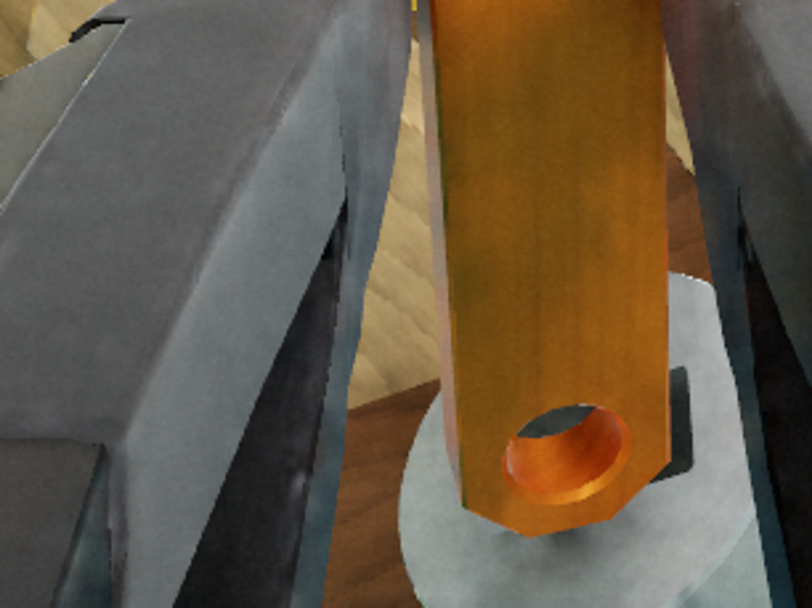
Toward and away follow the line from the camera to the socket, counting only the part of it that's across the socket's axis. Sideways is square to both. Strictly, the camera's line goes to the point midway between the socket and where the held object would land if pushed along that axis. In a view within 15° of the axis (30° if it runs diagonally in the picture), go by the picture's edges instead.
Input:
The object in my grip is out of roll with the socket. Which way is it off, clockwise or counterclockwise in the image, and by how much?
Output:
Counterclockwise, by 15°.

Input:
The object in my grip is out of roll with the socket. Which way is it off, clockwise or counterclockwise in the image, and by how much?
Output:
Counterclockwise, by 15°.

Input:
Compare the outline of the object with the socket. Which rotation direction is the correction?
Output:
Clockwise

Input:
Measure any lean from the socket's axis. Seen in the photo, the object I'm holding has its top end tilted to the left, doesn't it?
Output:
No

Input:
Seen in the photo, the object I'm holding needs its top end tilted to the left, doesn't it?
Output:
Yes

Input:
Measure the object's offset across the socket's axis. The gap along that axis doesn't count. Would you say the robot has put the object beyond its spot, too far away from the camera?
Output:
No

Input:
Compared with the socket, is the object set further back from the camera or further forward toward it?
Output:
Further forward

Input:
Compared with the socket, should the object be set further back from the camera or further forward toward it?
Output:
Further back
